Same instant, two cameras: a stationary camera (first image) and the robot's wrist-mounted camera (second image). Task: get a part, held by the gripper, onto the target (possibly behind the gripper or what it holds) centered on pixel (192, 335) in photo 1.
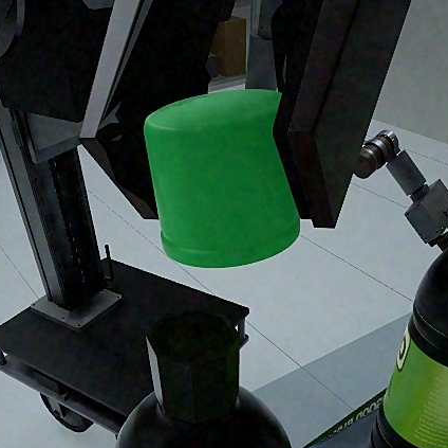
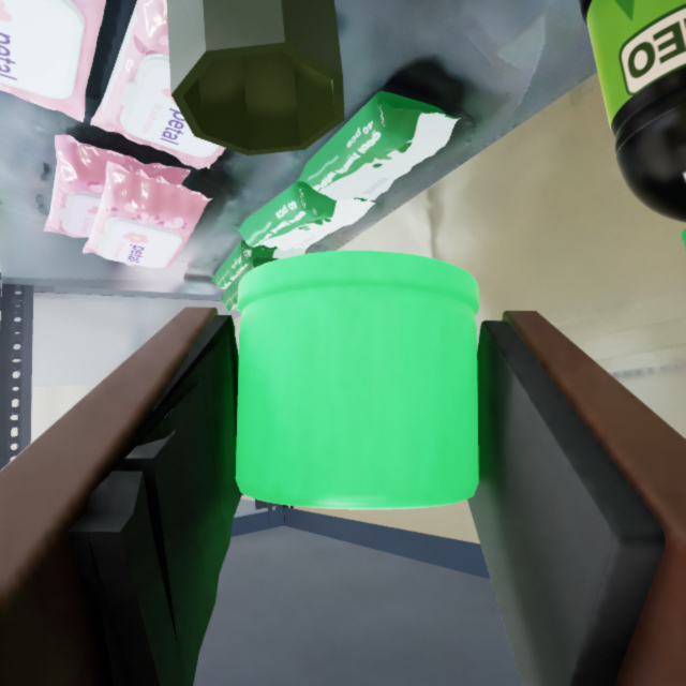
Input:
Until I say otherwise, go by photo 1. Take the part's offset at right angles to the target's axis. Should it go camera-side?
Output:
No.
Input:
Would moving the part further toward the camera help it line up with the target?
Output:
No
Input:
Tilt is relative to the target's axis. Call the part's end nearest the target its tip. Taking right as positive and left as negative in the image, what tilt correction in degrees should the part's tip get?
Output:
-5°
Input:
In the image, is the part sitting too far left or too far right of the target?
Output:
Right
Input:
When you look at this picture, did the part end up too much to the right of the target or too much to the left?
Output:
right
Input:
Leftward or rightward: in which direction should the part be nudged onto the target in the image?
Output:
Leftward
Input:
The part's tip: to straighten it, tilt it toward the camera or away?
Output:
Away, by 4°.
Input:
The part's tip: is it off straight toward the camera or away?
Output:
Toward, by 4°.
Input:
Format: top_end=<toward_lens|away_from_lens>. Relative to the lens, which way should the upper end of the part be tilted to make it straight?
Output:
top_end=toward_lens
